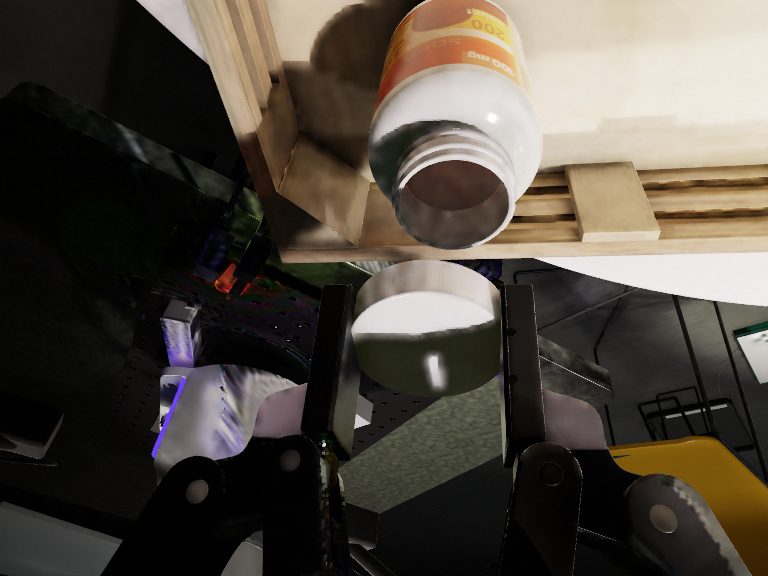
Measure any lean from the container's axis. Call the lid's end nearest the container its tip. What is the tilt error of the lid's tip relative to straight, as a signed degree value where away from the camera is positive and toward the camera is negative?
+4°
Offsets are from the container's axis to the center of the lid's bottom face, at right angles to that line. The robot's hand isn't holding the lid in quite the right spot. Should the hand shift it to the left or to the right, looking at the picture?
It should shift it to the right.
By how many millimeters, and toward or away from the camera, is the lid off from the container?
9 mm away from the camera.
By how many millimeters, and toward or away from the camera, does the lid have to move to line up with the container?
9 mm toward the camera.
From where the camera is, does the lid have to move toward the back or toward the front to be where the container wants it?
front
